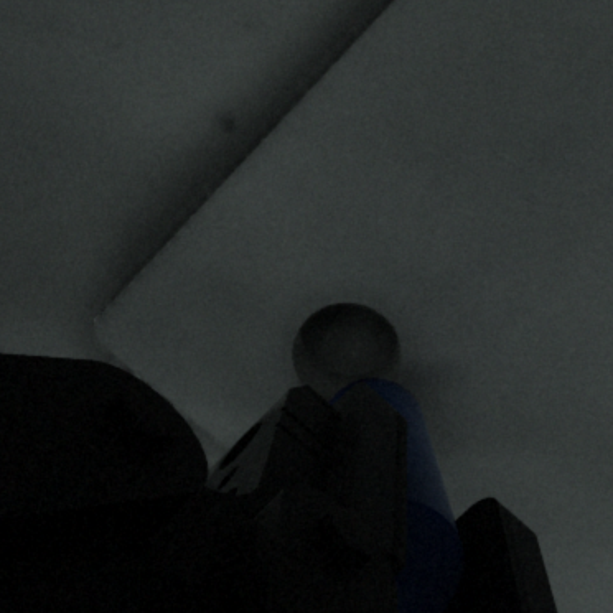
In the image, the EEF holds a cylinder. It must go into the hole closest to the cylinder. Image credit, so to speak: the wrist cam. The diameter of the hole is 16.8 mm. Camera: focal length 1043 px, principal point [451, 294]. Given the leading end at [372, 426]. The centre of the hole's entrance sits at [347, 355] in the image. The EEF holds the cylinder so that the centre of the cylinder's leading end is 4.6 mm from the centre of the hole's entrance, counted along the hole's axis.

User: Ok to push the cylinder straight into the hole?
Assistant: No. Tilt the cylinder's rear end 3 degrees left and 5 degrees away from the camera, pivoting on its leading end. Move the cylinder 5 mm left and 10 mm toward the camera. Then push it straight in.
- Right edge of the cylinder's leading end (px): [424, 428]
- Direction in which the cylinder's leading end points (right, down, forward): [-0.13, -0.19, 0.97]
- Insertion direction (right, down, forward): [-0.06, -0.27, 0.96]
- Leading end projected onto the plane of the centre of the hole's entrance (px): [373, 415]
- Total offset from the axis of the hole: 11 mm
